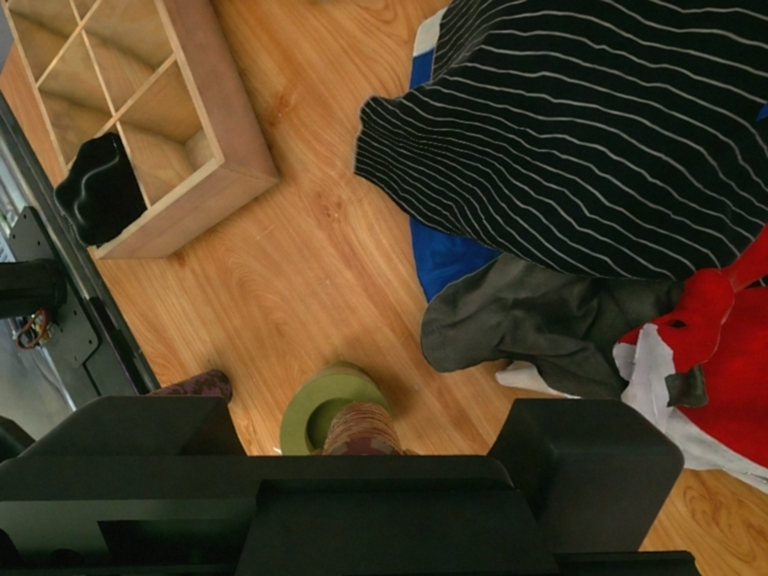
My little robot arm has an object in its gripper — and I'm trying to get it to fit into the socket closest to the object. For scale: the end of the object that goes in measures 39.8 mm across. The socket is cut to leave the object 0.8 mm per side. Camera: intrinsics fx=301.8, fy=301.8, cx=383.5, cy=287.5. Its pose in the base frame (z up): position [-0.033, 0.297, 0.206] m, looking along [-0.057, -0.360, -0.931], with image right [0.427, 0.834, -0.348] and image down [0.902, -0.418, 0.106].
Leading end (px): [362, 434]

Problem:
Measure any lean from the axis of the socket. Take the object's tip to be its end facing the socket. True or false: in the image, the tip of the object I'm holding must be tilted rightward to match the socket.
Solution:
False

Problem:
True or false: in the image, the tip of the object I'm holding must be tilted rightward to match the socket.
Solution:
False
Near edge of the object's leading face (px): [357, 401]

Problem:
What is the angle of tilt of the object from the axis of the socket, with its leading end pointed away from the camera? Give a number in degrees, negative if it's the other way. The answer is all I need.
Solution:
+1.3
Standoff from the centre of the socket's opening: 9.0 mm
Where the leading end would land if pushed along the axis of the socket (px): [360, 429]

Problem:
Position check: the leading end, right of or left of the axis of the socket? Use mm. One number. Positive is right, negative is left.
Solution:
+14.1

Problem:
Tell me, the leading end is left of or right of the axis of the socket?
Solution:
Right

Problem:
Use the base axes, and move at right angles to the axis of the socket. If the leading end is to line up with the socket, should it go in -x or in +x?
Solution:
-x
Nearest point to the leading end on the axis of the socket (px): [338, 436]

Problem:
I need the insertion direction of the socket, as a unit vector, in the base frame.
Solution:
[0.00, -0.54, -0.84]
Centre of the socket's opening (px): [338, 431]

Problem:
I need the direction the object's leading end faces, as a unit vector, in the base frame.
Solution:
[0.04, -0.48, -0.88]
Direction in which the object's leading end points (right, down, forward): [-0.08, 0.15, 0.99]
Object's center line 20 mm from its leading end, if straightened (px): [365, 447]
